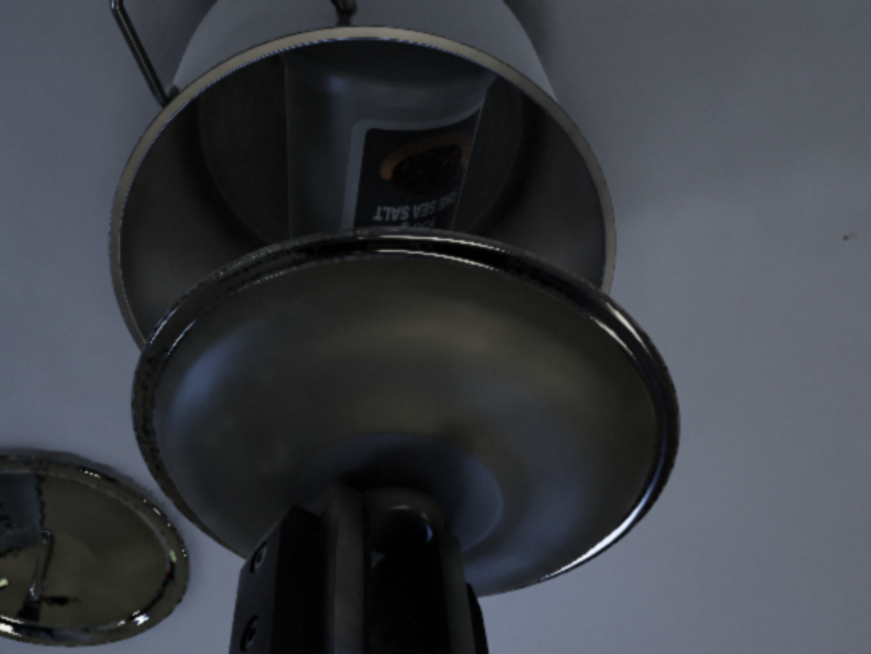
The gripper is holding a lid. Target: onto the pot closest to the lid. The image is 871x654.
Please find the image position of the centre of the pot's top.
(363, 282)
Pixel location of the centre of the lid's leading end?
(400, 449)
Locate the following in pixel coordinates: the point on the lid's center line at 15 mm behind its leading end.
(395, 517)
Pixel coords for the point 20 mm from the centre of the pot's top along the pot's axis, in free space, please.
(364, 345)
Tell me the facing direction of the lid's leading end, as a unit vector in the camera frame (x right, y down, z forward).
[0.07, -0.70, 0.71]
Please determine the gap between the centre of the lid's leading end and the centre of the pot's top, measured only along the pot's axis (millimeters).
26.8 mm
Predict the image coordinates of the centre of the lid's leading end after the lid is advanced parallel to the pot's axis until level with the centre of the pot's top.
(394, 358)
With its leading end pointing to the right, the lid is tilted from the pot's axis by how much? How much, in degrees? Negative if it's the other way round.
5
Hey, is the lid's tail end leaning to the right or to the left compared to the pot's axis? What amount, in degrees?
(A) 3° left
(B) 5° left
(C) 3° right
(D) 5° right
B
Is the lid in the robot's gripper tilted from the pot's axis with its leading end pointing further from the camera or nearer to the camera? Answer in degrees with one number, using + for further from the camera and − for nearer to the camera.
-6
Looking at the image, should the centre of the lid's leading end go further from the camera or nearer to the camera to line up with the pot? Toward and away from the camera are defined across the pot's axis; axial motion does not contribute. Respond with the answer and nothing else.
Nearer
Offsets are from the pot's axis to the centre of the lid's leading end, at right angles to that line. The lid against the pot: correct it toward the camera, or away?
toward the camera
